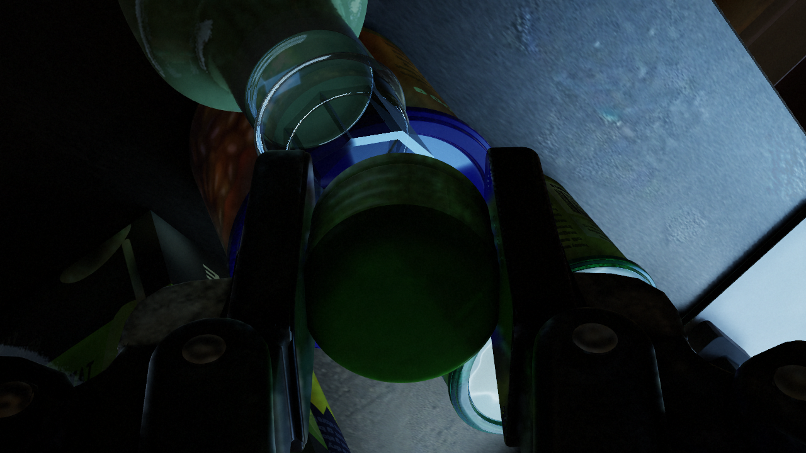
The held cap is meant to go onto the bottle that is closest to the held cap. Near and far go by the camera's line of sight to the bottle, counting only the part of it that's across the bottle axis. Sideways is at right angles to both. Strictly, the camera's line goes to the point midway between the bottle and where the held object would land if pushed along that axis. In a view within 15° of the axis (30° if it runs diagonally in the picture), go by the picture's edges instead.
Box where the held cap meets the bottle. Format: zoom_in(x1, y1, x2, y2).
zoom_in(220, 100, 500, 380)
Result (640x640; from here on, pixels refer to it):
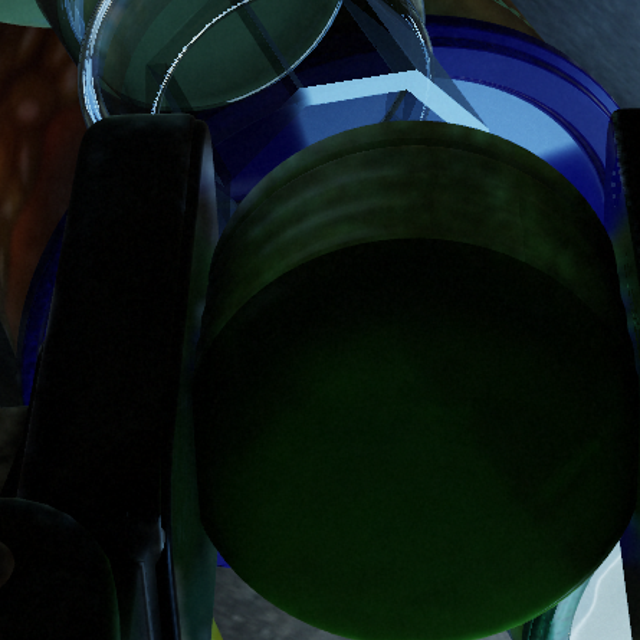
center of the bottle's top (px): (349, 203)
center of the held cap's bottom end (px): (414, 315)
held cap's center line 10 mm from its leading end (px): (414, 390)
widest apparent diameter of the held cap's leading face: 420 px
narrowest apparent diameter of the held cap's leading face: 378 px
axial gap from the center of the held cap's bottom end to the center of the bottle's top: 12 mm
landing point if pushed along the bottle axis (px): (344, 205)

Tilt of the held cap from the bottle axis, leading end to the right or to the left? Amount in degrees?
right, 13°

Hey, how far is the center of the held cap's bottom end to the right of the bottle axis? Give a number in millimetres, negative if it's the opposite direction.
0

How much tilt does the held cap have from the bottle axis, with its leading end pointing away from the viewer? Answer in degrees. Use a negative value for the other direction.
+24

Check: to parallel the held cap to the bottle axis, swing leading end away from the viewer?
no
